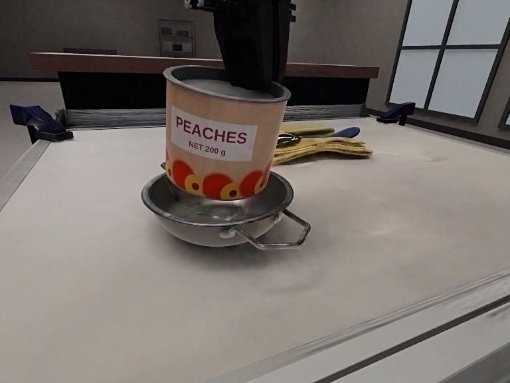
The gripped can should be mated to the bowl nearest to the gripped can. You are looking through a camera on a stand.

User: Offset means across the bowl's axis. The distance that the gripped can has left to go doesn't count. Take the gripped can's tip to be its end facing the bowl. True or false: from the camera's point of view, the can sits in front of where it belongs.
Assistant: True
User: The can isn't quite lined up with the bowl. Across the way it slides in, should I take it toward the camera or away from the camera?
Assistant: away
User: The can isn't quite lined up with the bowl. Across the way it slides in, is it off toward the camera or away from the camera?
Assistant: toward
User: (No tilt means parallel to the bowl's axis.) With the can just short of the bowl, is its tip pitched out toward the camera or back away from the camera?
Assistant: Back away from the camera
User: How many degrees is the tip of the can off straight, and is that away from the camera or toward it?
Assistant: 9°, away from the camera
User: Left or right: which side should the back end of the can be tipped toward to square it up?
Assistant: Left
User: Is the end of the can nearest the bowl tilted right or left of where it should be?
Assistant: left
